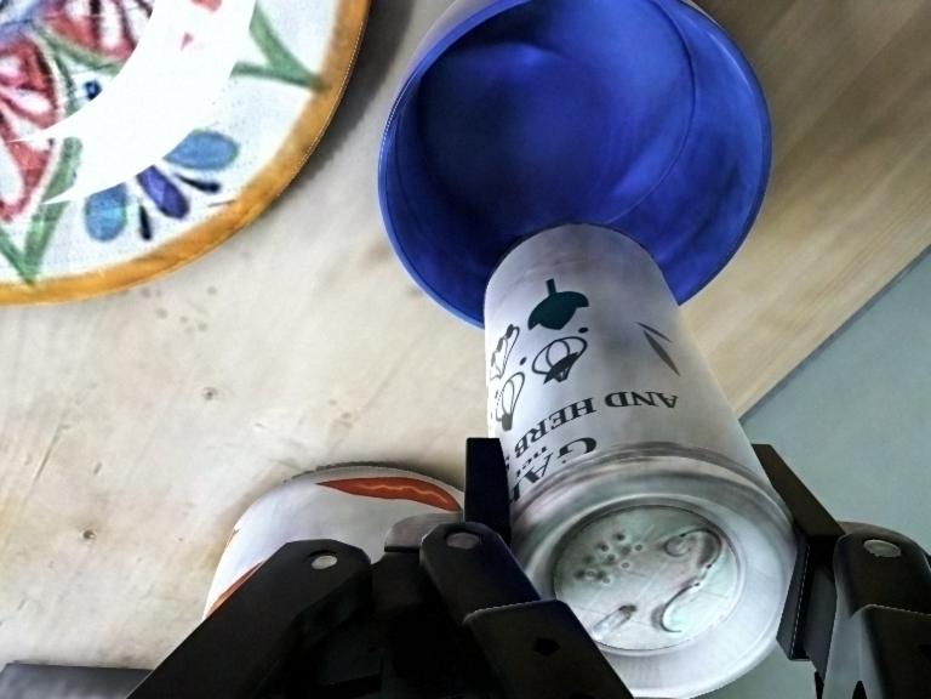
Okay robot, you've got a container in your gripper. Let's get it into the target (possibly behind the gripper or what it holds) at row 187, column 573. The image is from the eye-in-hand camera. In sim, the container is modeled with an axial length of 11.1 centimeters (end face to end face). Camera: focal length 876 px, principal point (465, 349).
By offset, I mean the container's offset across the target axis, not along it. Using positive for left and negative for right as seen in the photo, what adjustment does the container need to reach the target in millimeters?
-7.1 mm
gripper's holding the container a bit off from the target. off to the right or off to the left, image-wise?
to the left
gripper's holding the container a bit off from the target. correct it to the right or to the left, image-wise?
to the right
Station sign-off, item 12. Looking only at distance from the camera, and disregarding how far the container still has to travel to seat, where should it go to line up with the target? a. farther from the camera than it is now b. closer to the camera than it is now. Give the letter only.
b
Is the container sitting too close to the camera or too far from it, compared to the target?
Too far
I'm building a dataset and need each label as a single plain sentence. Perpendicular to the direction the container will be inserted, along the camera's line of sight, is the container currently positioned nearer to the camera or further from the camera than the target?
It is positioned further from the camera.
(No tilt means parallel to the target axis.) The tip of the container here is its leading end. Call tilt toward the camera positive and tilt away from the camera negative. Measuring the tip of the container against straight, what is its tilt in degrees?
-10°
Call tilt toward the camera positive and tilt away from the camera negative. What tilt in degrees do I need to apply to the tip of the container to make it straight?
+10°
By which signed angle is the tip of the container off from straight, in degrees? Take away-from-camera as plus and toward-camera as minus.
+10°
